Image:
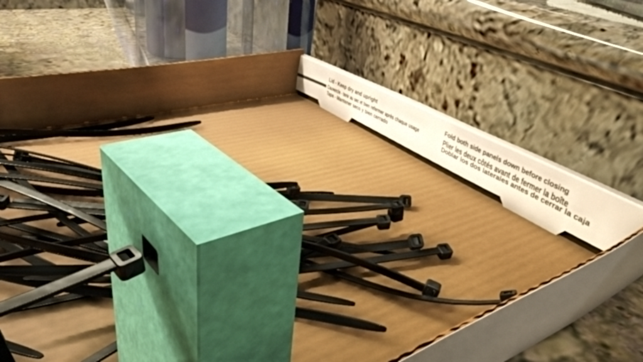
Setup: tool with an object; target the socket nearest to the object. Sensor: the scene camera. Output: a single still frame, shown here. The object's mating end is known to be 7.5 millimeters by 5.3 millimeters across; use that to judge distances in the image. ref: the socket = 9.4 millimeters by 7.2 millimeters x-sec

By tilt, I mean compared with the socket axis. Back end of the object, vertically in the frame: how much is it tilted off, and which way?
4°, down
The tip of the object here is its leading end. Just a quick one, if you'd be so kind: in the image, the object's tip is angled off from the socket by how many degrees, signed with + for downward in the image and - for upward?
-4°
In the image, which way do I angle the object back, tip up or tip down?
Tip down
